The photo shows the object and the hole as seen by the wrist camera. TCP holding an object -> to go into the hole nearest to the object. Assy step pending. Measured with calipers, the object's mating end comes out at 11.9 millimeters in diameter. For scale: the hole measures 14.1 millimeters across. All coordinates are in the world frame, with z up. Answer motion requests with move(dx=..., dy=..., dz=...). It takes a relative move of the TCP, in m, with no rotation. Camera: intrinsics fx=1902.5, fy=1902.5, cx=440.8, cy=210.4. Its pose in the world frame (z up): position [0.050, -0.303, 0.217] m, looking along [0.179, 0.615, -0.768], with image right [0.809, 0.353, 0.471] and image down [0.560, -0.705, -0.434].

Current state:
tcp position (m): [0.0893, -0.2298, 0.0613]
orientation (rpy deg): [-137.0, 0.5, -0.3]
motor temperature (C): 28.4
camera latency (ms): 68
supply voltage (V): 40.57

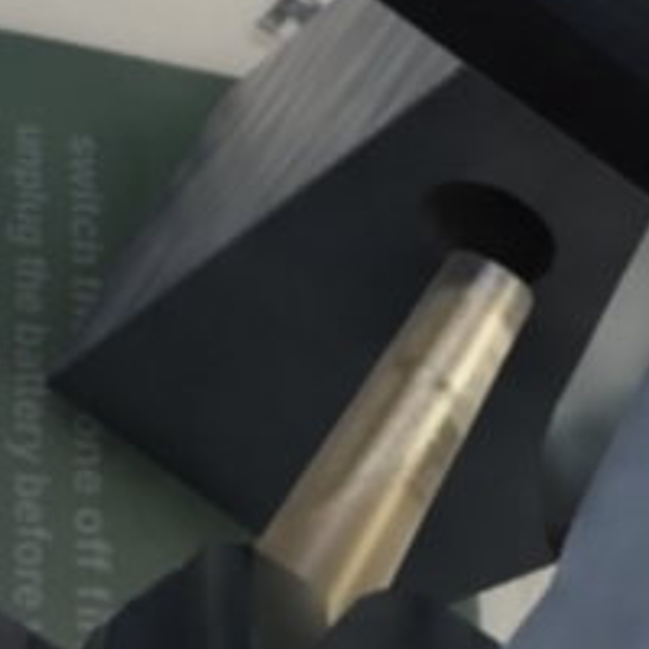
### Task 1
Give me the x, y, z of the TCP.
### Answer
[0.0893, -0.2298, 0.0613]
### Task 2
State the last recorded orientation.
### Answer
[-137.0, 0.5, -0.3]
